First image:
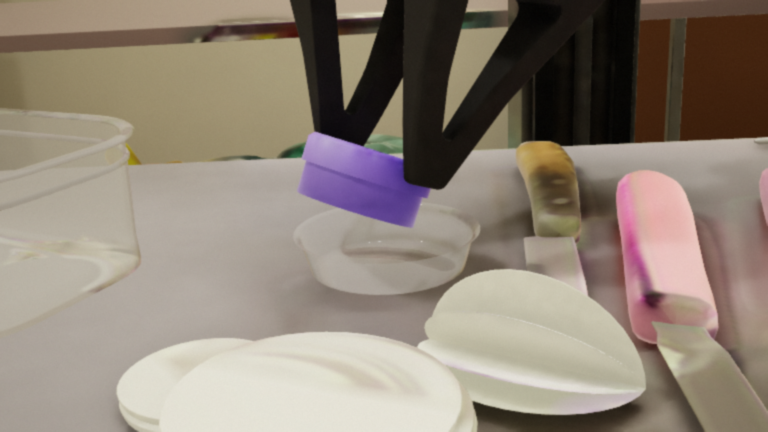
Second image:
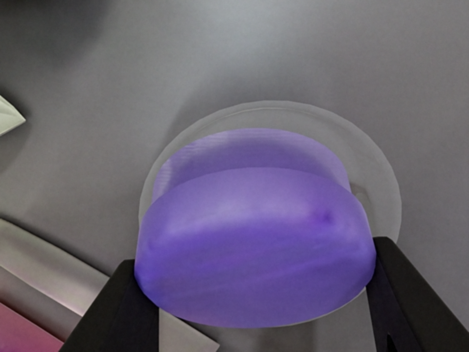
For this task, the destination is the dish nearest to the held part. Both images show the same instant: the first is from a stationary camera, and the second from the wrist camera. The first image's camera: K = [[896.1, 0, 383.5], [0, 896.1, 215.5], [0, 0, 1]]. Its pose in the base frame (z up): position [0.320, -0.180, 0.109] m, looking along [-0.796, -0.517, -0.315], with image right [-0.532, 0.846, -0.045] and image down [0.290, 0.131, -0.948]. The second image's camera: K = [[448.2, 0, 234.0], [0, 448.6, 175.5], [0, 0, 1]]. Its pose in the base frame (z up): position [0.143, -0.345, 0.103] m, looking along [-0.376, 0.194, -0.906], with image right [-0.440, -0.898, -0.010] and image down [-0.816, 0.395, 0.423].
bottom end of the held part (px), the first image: (355, 209)
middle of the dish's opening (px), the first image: (386, 230)
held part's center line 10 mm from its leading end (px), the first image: (364, 177)
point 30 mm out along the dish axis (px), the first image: (382, 139)
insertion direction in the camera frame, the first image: [0.05, 0.95, 0.31]
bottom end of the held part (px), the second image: (250, 196)
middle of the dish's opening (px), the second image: (269, 227)
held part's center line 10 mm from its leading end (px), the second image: (252, 240)
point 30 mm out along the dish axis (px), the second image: (279, 320)
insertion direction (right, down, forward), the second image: [0.01, -0.42, 0.91]
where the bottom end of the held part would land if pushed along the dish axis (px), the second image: (249, 172)
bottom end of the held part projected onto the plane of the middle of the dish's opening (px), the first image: (357, 243)
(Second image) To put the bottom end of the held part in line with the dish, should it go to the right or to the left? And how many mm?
3.4 mm right
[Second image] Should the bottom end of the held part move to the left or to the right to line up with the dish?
right
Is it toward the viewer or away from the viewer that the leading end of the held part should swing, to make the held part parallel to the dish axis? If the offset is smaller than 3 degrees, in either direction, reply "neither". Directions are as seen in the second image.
away
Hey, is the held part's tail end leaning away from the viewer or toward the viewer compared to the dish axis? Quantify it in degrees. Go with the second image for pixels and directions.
25 degrees away
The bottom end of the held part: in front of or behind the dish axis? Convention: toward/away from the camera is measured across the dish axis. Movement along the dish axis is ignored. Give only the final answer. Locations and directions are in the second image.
in front
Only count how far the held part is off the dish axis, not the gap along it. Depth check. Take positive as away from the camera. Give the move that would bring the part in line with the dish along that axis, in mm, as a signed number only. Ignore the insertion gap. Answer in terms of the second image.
+14.2
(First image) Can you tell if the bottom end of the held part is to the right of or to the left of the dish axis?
left
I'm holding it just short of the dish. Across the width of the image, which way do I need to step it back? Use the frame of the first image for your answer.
To the right.
